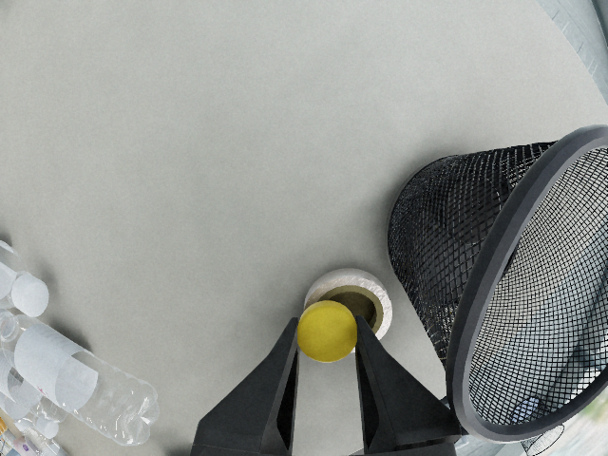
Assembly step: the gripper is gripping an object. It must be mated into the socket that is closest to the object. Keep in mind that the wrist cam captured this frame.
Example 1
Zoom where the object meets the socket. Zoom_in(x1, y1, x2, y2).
zoom_in(240, 210, 440, 410)
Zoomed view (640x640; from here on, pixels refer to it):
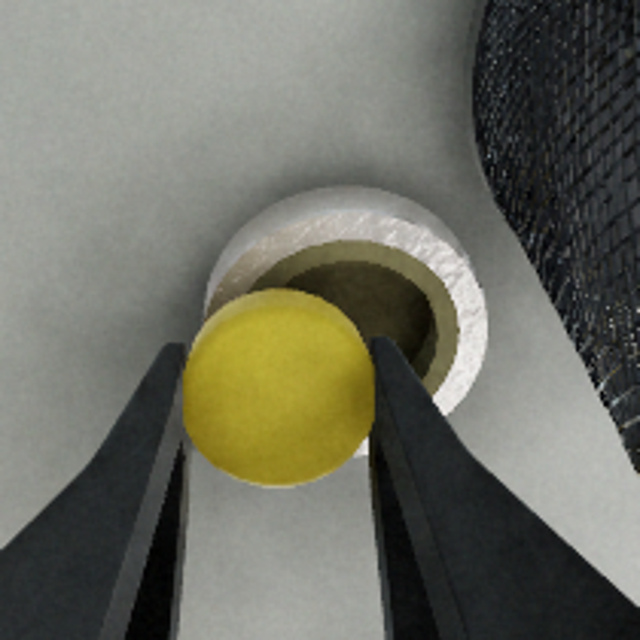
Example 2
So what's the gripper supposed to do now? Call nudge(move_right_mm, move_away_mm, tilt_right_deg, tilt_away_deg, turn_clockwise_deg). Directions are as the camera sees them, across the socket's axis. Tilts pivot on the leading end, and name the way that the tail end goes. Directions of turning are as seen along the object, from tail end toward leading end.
nudge(11.1, -1.5, -1, 15, 0)
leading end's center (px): (278, 377)
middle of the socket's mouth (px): (346, 344)
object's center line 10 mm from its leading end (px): (278, 396)
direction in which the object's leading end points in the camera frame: [0.07, 0.06, 1.00]
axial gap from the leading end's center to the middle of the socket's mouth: 6.4 mm
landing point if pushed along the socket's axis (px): (278, 357)
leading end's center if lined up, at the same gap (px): (348, 364)
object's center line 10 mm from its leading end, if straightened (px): (278, 412)
